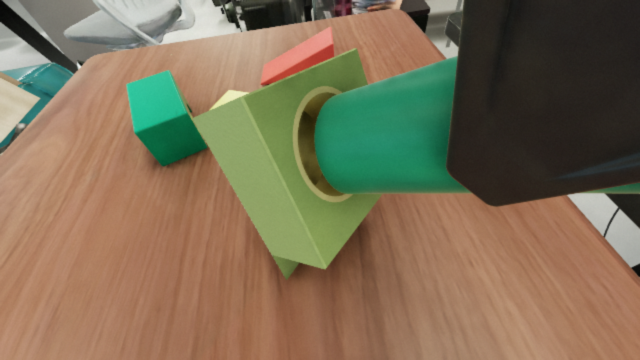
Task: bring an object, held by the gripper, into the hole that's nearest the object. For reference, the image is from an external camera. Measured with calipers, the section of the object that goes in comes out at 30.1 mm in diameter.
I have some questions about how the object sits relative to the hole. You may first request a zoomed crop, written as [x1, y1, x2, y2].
[260, 60, 500, 300]
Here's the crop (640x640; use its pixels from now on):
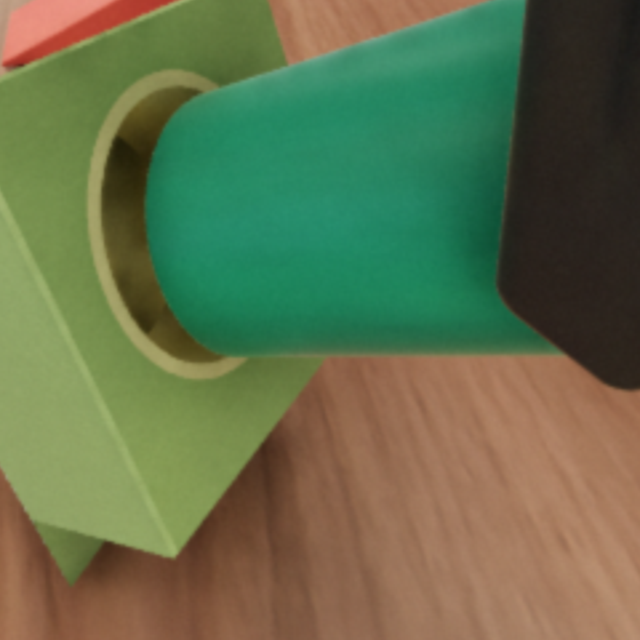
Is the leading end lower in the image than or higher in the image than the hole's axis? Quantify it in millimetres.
Lower, 0.5 mm
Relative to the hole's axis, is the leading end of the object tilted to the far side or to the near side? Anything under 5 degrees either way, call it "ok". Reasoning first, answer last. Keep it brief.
If it were straight, the object would be seen about 53° from end-on
It's seen about 54° from end-on
Its back end leans 54 - 53 = 1° to the far side, so its leading end points to the near side
Answer: ok
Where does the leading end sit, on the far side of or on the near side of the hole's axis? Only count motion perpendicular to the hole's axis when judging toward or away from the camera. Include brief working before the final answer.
Leading end at [230, 226], hole at [201, 226]
Gap along the axis ≈ 1.6 mm
Pushed straight in, it lands at [219, 228]
Its miss has a component of 16.9 px to the far side
Scale that way ≈ 5.42 px/mm
Offset = 16.9 / 5.42 = 3.1 mm
Answer: Far side
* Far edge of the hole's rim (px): [276, 216]
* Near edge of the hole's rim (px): [102, 240]
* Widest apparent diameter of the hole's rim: 279 px
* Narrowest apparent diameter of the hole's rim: 174 px
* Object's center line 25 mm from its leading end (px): [452, 196]
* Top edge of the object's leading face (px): [213, 93]
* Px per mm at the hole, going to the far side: 5.6
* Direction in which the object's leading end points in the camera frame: [-0.74, 0.02, 0.67]
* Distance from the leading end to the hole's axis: 3.1 mm
